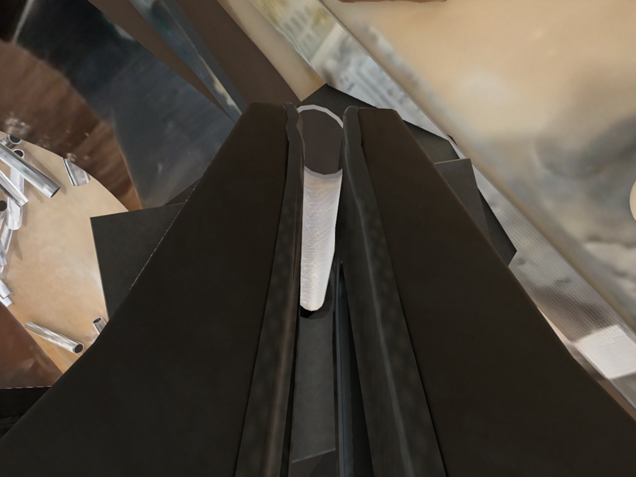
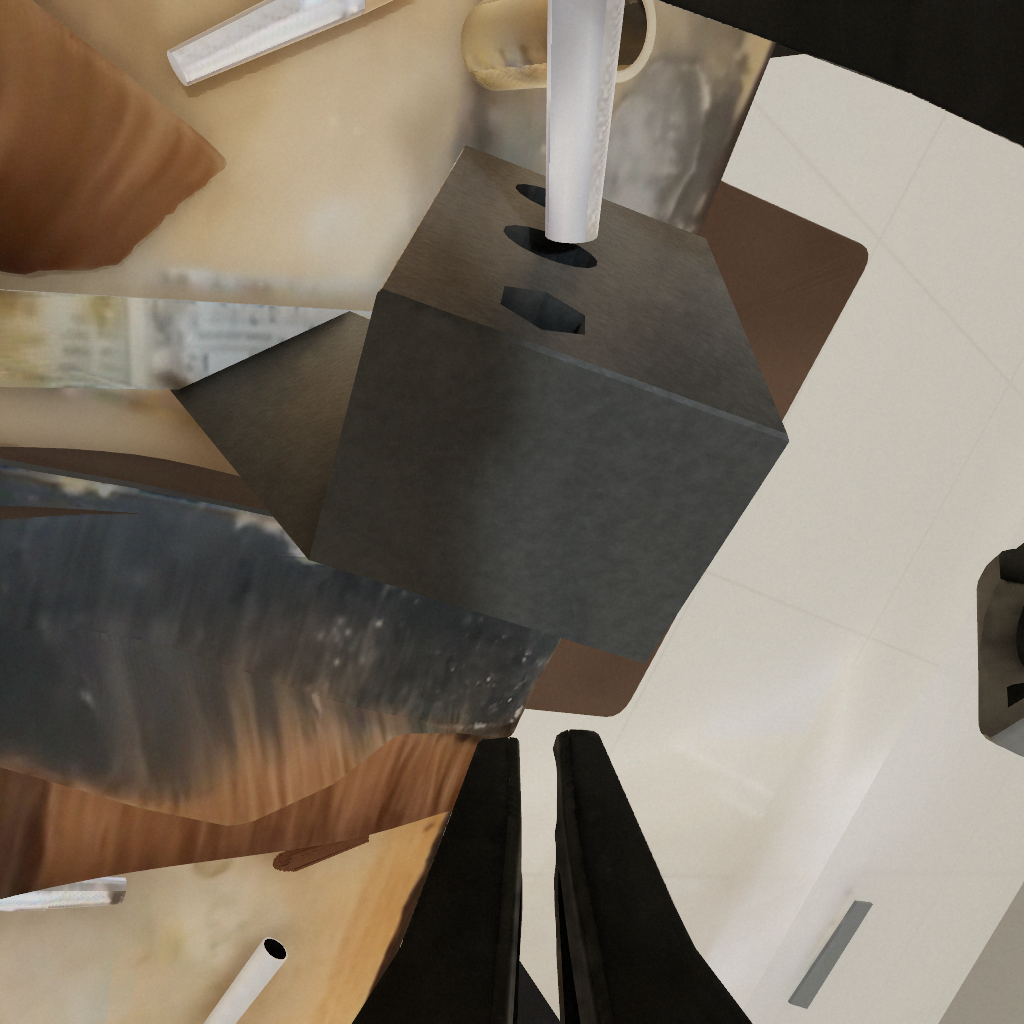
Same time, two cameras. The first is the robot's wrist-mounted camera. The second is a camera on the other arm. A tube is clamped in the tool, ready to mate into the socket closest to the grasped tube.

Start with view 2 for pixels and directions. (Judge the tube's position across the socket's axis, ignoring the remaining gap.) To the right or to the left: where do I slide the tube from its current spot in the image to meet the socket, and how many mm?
To the left, 2 mm
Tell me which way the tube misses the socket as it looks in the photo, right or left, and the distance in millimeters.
Right, 2 millimeters
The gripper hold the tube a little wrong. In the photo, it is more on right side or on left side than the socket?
Right side
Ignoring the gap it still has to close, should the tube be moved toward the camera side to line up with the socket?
No
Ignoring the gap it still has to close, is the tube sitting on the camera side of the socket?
Yes
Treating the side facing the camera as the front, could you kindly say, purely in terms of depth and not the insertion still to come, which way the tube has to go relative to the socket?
Toward the back
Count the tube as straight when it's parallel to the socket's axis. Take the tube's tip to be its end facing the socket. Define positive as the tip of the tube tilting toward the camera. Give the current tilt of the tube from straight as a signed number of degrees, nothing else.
-11.2
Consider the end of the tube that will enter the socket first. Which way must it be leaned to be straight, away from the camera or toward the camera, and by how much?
Toward the camera, 11.2°
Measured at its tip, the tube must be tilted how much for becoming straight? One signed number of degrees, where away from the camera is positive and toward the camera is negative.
-11.2°
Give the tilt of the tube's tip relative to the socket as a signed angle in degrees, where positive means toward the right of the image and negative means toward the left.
+16.9°
